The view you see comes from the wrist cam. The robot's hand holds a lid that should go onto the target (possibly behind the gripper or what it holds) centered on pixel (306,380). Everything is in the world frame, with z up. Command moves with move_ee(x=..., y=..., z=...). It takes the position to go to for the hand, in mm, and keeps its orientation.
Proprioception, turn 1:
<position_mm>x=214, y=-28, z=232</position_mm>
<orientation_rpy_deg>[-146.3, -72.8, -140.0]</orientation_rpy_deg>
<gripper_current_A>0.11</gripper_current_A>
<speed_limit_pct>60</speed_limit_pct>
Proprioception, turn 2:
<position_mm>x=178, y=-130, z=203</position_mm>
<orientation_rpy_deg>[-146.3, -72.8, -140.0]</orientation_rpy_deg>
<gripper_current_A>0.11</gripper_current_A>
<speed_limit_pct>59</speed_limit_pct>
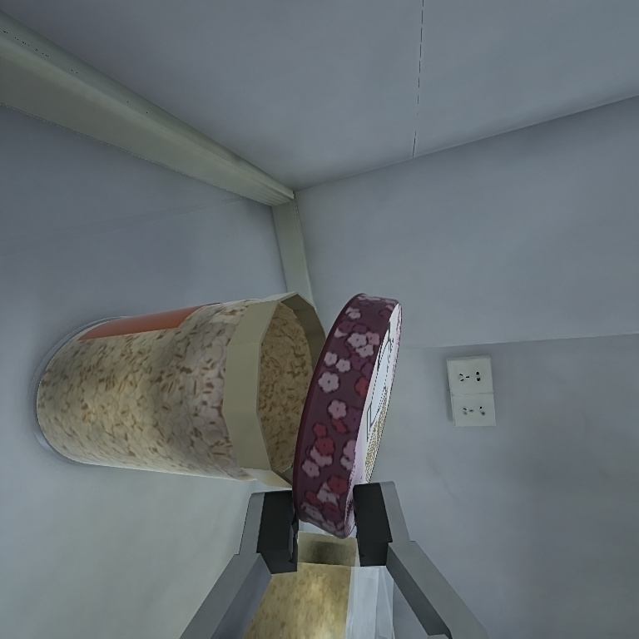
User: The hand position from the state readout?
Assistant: x=178, y=-130, z=203
